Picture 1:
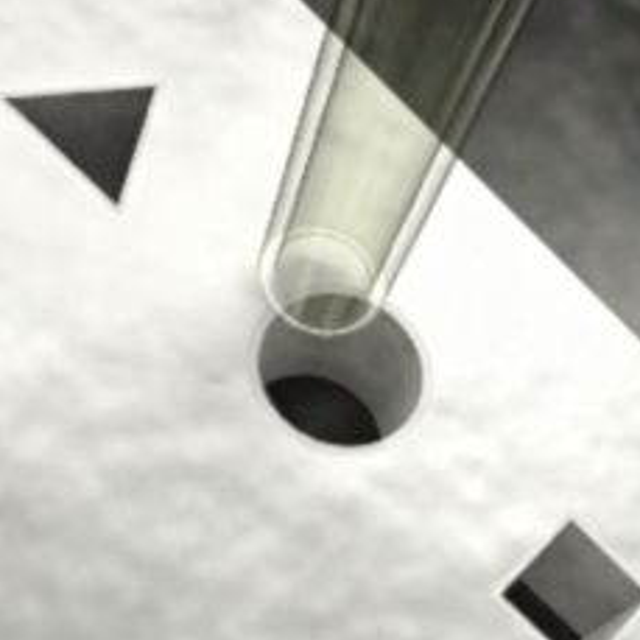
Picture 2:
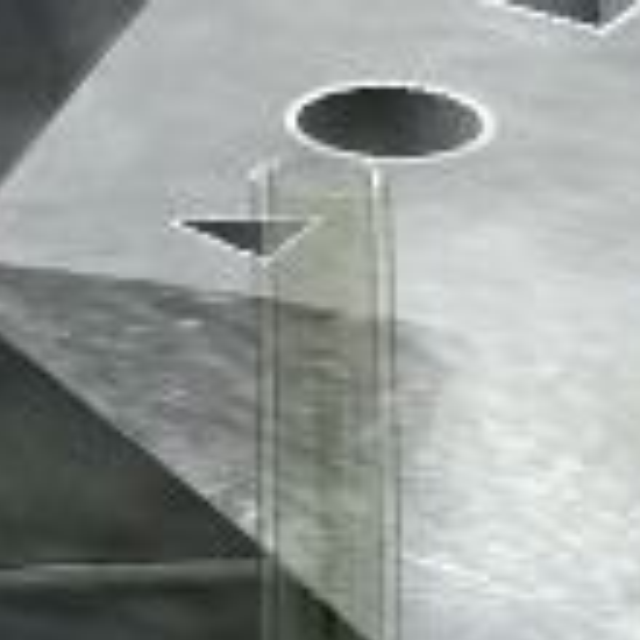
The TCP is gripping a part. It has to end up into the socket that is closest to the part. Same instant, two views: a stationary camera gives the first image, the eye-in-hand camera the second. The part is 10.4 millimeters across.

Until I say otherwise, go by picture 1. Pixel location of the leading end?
x=321, y=280

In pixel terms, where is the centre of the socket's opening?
x=342, y=369

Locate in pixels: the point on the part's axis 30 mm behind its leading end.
x=404, y=73

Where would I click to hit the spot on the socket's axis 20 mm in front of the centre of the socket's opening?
x=390, y=260

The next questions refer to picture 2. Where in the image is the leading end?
x=320, y=176

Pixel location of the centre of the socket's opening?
x=389, y=123

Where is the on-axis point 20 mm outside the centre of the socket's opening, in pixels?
x=398, y=364

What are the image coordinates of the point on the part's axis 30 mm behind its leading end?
x=328, y=539

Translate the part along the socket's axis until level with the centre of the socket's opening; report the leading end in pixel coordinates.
x=318, y=142

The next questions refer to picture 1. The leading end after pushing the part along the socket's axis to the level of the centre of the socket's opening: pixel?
x=316, y=296

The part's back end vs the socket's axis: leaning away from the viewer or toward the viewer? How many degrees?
Toward, 0.1°

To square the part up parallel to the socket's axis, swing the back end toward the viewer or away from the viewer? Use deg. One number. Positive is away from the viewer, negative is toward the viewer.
+0.1

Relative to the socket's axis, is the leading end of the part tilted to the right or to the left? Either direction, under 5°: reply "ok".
ok

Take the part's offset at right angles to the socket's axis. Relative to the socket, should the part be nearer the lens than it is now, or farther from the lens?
Nearer
